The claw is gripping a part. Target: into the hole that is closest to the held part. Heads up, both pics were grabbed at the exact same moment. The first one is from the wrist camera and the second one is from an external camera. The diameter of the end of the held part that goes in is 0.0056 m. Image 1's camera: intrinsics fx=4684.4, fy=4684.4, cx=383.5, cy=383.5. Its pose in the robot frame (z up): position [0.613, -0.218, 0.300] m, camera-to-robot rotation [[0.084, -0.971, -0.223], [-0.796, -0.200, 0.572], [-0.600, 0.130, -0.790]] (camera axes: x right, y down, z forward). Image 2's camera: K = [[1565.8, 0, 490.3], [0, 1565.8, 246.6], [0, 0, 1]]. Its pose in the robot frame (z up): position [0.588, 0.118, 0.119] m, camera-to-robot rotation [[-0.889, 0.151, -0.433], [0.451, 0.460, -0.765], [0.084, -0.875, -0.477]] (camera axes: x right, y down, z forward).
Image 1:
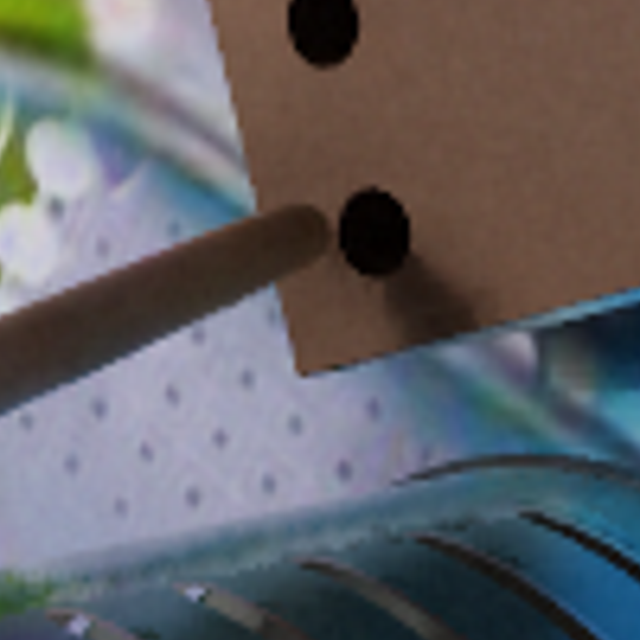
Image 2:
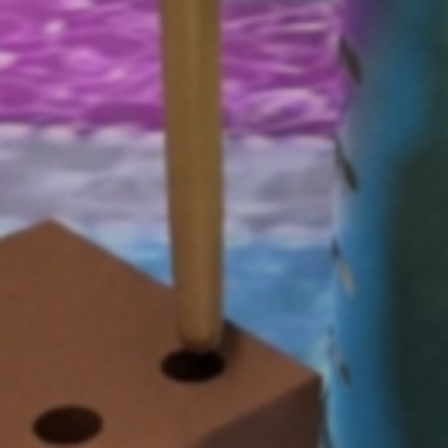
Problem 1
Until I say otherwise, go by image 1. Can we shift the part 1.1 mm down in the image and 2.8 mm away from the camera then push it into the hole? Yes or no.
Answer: No. That move goes the wrong way. Swing the part's tail end 7° up in the image and 11° away from the camera, pivoting on its leading end. Move the part 1.1 mm down in the image and 2.8 mm towards the camera. Then slide it straight in.
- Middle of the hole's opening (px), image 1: (374,233)
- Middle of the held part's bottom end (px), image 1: (311,228)
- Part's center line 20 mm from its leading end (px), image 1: (190,282)
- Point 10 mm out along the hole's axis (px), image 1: (290,247)
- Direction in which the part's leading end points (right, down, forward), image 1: [0.41, -0.22, 0.89]
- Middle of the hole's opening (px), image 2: (193,365)
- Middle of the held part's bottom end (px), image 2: (199,350)
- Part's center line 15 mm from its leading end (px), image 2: (196,210)
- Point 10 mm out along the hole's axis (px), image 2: (192,284)
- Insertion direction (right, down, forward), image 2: [-0.08, 0.87, 0.48]
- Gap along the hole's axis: 3.7 mm
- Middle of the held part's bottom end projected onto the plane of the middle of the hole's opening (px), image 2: (200,380)
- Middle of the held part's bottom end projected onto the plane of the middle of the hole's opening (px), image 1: (342,223)
